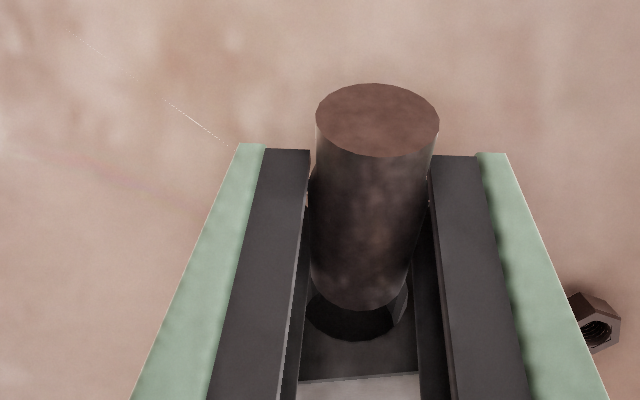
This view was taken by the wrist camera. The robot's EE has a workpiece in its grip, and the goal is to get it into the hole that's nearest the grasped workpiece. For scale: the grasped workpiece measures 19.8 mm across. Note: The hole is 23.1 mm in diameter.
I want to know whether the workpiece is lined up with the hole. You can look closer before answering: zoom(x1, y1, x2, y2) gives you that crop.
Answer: zoom(160, 70, 490, 400)
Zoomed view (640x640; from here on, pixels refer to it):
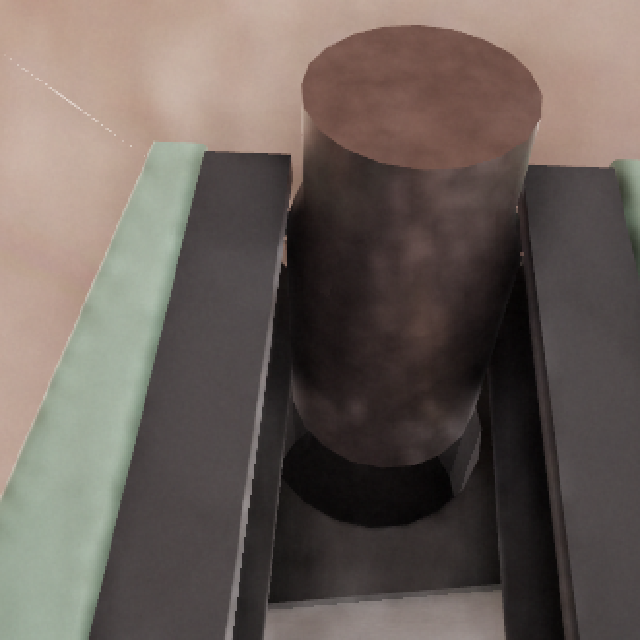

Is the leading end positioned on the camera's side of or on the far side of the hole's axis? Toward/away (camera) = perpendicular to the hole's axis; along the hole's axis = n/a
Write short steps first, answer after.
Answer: Leading end at (383, 381), hole at (372, 420)
Gap along the axis ≈ 2.9 mm
Pushed straight in, it lands at (381, 395)
Its miss has a component of 25.9 px away from the camera
Scale that way ≈ 8.04 px/mm
Offset = 25.9 / 8.04 = 3.2 mm
Answer: far side

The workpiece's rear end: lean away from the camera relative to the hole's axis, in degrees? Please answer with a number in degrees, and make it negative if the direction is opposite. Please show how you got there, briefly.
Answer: If it were straight, the workpiece would be seen about 32° from end-on
It's seen about 33° from end-on
Its rear end leans 33 - 32 = 1° away from the camera, so its leading end points towards the camera
Answer: 1
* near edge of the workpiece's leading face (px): (372, 466)
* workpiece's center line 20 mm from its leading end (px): (398, 258)
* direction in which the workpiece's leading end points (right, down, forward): [0.00, 0.67, 0.74]
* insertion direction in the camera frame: [0.00, 0.66, 0.75]
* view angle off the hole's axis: 29°
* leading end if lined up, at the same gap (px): (374, 407)
